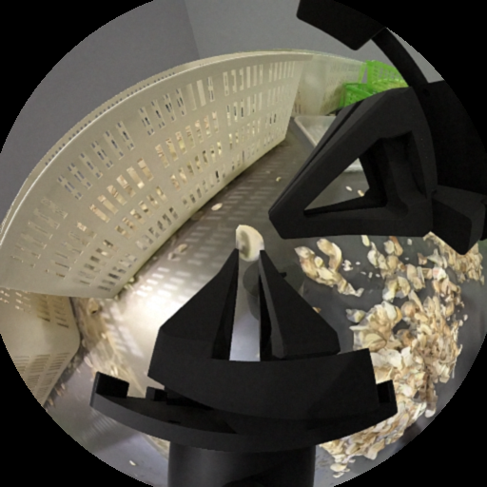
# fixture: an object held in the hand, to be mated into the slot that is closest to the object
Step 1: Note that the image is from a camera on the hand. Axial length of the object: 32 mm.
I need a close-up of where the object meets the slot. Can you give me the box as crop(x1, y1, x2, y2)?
crop(180, 180, 320, 320)
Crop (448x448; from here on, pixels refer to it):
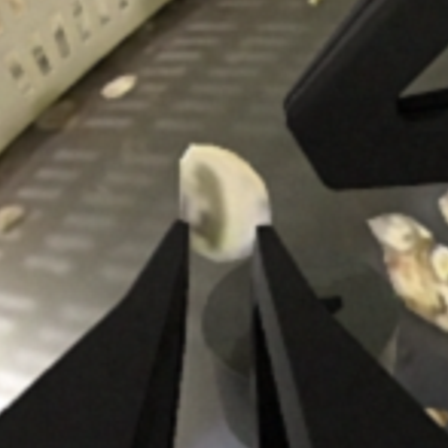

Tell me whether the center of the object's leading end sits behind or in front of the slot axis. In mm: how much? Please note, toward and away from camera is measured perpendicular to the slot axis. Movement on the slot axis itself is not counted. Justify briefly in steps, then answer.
Leading end at (231, 259), slot at (299, 308)
Gap along the axis ≈ 23.4 mm
Pushed straight in, it lands at (244, 332)
Its miss has a component of 16.5 px toward the viewer
Scale that way ≈ 2.96 px/mm
Offset = 16.5 / 2.96 = 5.6 mm
Answer: in front, 5.6 mm

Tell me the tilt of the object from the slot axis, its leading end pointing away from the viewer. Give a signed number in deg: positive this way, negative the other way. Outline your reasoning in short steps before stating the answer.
Leading end at (231, 259)
30 mm back along its center line: (213, 151)
If it were straight, that would be at (209, 135)
The difference has a component of 14.3 px toward the viewer
At about 2.62 px/mm, that's 14.3 / 2.62 = 5.5 mm
Its rear end leans asin(5.5 / 30) = 11° that way, so its leading end points away from the viewer
Answer: 11

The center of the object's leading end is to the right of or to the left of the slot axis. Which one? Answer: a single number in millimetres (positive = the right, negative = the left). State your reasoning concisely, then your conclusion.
Leading end at (231, 259), slot at (299, 308)
Gap along the axis ≈ 23.4 mm
Pushed straight in, it lands at (244, 332)
Its miss has a component of 57.6 px to the left
Scale that way ≈ 4.11 px/mm
Offset = 57.6 / 4.11 = 14.0 mm
Answer: -14.0

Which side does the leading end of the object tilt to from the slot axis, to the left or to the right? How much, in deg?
left, 1 degree
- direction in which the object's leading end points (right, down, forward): [0.14, 0.70, 0.70]
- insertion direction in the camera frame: [0.16, 0.81, 0.56]
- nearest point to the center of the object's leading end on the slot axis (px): (293, 234)
